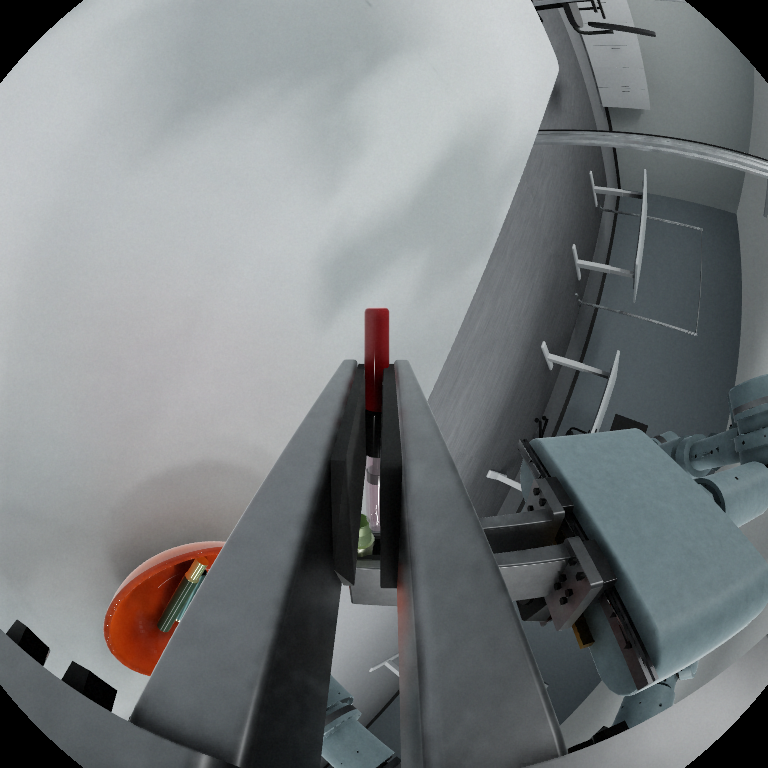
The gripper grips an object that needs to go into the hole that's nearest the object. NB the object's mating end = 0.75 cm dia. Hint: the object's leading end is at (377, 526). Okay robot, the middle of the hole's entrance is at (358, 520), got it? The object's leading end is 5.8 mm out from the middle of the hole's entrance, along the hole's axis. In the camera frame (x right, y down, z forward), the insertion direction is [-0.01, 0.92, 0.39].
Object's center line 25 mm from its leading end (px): (377, 464)
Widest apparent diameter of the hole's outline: 20 px
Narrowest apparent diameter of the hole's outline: 14 px
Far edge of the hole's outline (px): (358, 514)
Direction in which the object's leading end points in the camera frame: [0.00, 0.95, 0.31]
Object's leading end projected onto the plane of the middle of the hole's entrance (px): (377, 536)
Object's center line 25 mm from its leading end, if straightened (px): (377, 469)
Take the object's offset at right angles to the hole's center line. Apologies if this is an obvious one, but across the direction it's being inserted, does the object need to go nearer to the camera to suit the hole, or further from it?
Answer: further
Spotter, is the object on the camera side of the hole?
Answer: Yes
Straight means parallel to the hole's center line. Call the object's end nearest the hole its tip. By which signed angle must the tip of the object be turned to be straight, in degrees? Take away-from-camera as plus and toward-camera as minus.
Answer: +5°
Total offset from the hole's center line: 10.4 mm
